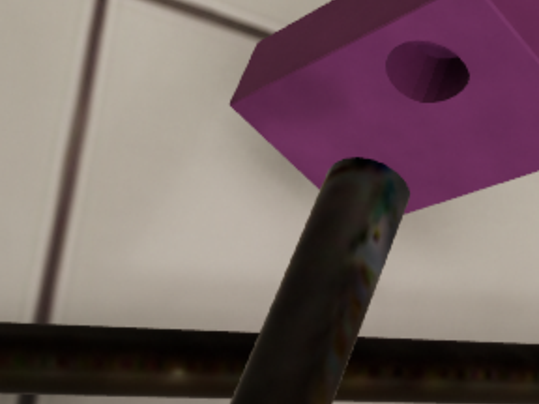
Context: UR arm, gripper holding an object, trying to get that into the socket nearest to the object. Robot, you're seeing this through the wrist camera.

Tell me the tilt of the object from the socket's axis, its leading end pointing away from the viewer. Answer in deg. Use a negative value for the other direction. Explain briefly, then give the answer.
If it were straight, the object would be seen about 54° from end-on
It's seen about 49° from end-on
Its rear end leans 54 - 49 = 5° toward the viewer, so its leading end points away from the viewer
Final answer: +5
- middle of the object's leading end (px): (367, 189)
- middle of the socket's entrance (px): (427, 73)
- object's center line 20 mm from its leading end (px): (339, 259)
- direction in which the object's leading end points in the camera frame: [0.36, -0.83, 0.43]
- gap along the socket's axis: 34.7 mm
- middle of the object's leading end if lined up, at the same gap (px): (380, 194)
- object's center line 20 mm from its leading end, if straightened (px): (338, 265)
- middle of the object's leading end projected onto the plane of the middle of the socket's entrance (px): (414, 67)
